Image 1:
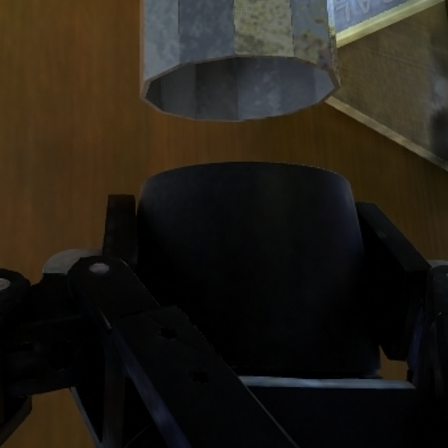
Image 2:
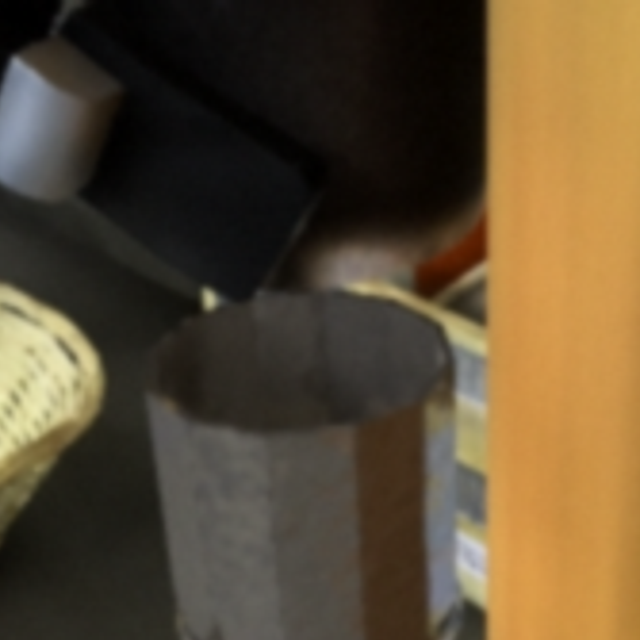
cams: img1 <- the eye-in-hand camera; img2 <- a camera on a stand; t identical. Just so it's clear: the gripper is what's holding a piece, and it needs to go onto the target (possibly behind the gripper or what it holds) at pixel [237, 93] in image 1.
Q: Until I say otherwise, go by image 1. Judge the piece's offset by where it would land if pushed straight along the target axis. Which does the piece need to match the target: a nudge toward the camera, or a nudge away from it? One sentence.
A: It needs a nudge toward the camera.
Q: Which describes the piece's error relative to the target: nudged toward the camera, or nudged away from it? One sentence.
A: It's nudged away from the camera.
